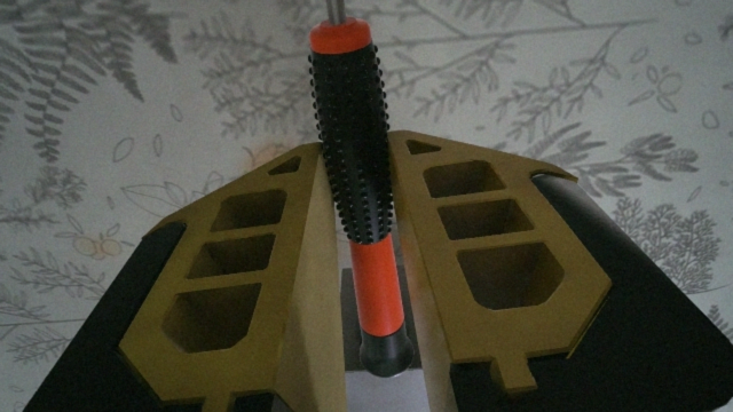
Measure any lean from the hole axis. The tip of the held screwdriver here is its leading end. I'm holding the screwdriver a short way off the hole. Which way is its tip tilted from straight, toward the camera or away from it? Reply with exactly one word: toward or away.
toward

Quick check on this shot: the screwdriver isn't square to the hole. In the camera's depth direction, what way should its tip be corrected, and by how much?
Away from the camera, 6°

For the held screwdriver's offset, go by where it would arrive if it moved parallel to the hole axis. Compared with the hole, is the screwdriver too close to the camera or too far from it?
Too close
